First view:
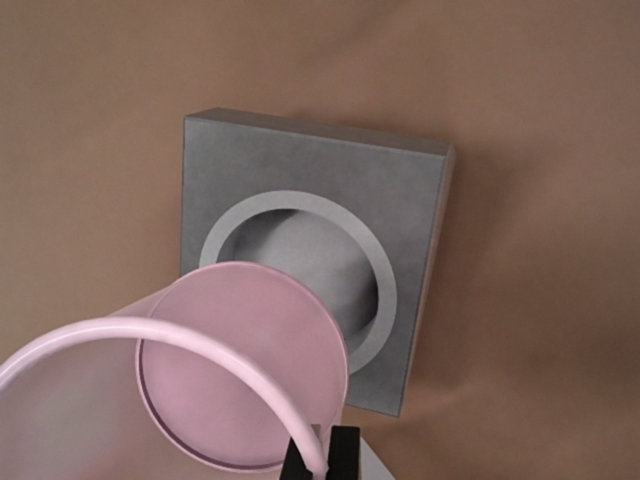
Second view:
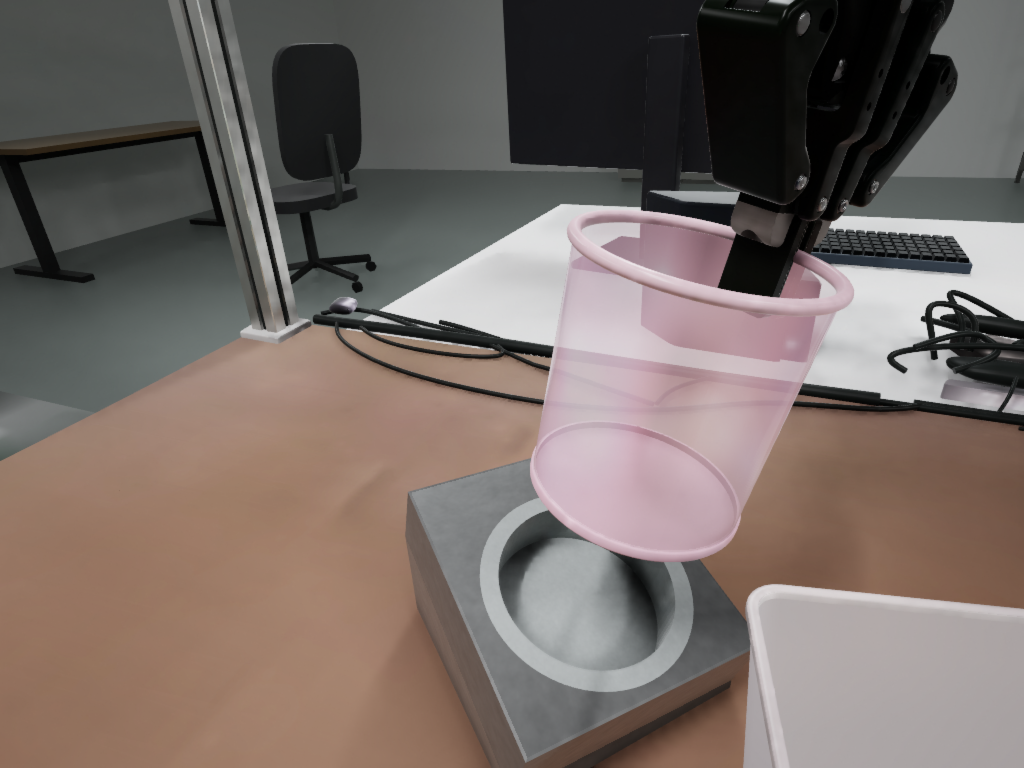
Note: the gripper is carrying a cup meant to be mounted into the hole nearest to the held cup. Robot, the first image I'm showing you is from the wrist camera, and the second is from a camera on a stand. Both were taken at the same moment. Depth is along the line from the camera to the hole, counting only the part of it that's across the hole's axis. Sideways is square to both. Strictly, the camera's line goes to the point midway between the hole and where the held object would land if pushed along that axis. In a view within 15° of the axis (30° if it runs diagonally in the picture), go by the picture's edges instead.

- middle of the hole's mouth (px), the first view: (293, 291)
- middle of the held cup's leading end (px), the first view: (242, 367)
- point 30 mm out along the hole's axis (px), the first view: (273, 317)
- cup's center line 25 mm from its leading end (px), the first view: (223, 392)
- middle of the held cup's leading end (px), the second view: (632, 486)
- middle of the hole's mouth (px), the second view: (587, 580)
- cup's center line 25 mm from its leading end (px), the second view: (649, 433)
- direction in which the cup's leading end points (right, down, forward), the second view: [-0.16, 0.87, 0.48]
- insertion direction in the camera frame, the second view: [-0.15, 0.74, 0.66]
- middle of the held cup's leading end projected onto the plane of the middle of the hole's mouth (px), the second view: (591, 581)
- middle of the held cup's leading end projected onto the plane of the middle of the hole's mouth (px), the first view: (296, 294)

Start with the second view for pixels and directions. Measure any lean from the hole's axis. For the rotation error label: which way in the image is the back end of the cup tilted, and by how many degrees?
Left, 5°

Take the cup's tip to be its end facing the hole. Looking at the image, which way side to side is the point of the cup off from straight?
Right

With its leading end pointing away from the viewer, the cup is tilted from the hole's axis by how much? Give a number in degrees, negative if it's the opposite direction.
-12

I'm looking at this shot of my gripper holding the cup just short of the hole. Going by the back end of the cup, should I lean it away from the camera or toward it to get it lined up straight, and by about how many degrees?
Toward the camera, 12°
